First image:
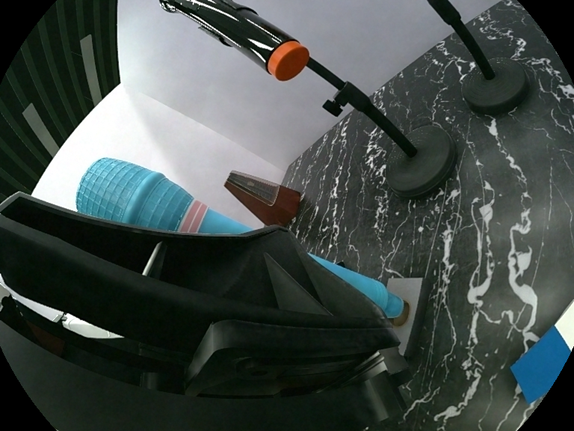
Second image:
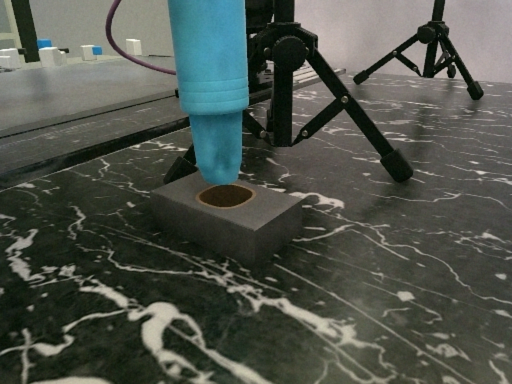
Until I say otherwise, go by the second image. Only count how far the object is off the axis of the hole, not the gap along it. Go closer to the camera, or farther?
Farther.

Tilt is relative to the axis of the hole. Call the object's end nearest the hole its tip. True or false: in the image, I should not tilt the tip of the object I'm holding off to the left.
False

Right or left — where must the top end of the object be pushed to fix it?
It must be pushed to the right.

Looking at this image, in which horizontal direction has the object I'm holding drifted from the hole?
To the left.

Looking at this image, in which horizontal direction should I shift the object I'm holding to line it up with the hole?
To the right.

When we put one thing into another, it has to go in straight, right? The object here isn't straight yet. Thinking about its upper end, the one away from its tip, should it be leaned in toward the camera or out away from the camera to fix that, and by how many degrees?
In toward the camera, 3 degrees.

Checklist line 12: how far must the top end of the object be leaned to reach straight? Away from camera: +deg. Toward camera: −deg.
-3°
